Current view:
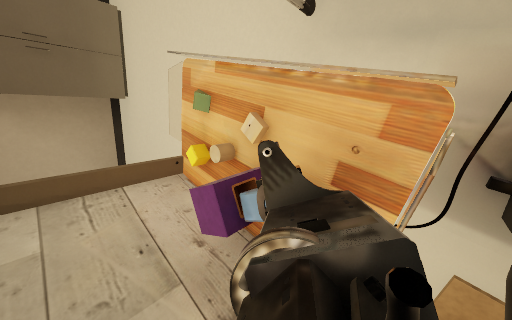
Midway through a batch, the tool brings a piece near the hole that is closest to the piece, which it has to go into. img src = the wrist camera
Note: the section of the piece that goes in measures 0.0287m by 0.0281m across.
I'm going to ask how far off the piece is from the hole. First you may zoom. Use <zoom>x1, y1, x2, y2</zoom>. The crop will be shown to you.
<zoom>180, 150, 290, 260</zoom>
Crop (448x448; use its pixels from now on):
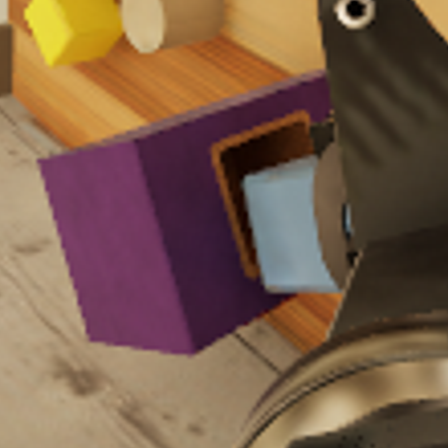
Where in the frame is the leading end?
(288, 219)
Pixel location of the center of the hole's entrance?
(279, 190)
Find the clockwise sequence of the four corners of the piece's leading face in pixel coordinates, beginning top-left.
(237, 177), (313, 154), (335, 258), (260, 293)
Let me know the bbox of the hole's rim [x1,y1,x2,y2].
[217, 118, 334, 269]
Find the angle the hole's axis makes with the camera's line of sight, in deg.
41°
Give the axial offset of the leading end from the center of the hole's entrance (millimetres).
1 mm
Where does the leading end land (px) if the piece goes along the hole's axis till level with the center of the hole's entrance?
(286, 220)
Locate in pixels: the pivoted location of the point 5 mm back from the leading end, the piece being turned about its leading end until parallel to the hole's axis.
(302, 219)
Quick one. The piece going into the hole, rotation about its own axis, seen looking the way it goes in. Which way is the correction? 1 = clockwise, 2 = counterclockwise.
2
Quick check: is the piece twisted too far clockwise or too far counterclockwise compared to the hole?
clockwise
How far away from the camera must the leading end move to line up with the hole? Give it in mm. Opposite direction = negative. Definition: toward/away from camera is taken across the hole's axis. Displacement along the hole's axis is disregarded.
-2
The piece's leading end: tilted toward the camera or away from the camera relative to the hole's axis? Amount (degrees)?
Toward, 3°
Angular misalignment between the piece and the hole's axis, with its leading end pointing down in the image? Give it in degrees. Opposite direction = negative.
0
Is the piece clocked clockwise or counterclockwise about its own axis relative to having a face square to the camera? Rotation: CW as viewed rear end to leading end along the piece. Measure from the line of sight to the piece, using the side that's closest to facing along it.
Counterclockwise
